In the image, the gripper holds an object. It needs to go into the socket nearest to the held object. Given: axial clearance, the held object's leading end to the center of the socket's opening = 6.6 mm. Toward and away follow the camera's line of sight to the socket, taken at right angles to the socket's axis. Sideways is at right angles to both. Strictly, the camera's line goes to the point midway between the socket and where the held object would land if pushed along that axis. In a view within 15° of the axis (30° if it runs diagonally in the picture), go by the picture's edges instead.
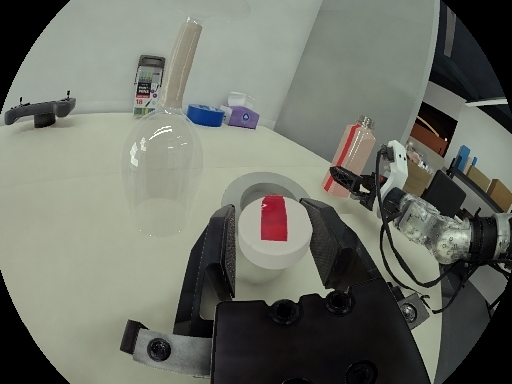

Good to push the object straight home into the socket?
Not yet. Tilt the object's back end 11° right and 2° closer to the camera, pivoting on its leading end. Move the object 9.5 mm left and 26.3 mm farther from the camera. Then guide it straight in.
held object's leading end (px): (274, 236)
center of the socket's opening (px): (270, 204)
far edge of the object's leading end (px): (283, 211)
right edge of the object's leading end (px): (309, 245)
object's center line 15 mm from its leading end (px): (276, 220)
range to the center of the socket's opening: 12.5 cm
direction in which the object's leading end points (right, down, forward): [0.03, 0.74, 0.68]
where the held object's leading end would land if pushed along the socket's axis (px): (272, 241)
